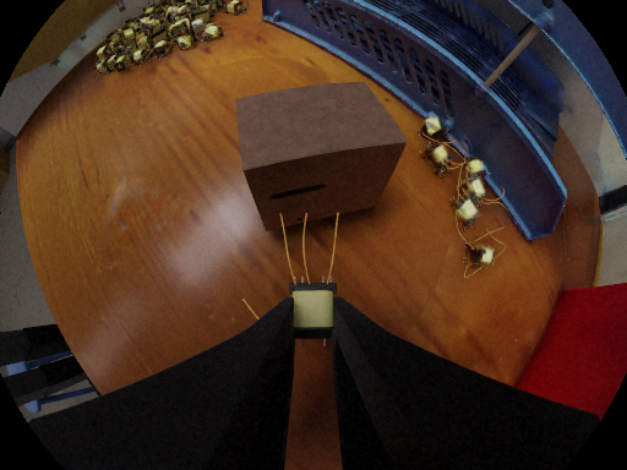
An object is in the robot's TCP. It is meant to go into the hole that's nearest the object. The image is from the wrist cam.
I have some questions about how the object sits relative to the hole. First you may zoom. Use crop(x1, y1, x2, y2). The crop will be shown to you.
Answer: crop(230, 150, 450, 370)
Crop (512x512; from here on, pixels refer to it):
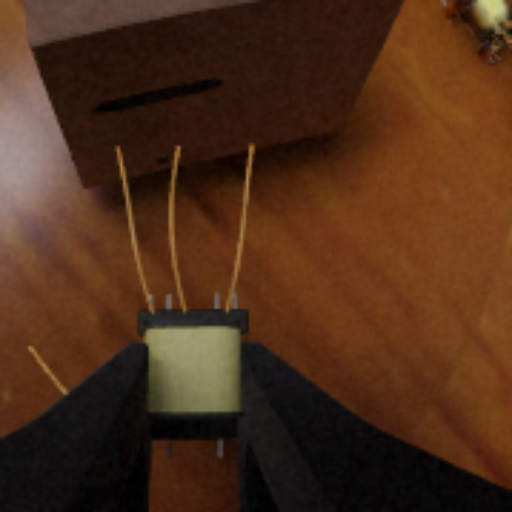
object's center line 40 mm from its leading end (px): (186, 399)

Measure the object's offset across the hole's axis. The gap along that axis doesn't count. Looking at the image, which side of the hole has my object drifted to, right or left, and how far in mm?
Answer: Right, 2.0 mm

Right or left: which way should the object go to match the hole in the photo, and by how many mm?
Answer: Left, 2.0 mm
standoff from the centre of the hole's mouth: 10.7 mm
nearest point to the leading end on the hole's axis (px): (173, 148)

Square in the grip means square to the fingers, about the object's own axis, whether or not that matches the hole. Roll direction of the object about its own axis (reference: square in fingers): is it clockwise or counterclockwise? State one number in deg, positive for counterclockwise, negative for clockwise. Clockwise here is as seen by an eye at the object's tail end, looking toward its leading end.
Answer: +2
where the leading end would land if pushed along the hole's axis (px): (169, 93)

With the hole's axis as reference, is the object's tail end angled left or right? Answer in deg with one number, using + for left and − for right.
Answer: +15

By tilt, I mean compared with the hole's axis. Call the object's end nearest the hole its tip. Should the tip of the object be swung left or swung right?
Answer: It should be swung left.
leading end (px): (184, 145)
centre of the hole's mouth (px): (158, 95)
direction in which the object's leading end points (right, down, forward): [-0.01, -0.93, 0.37]
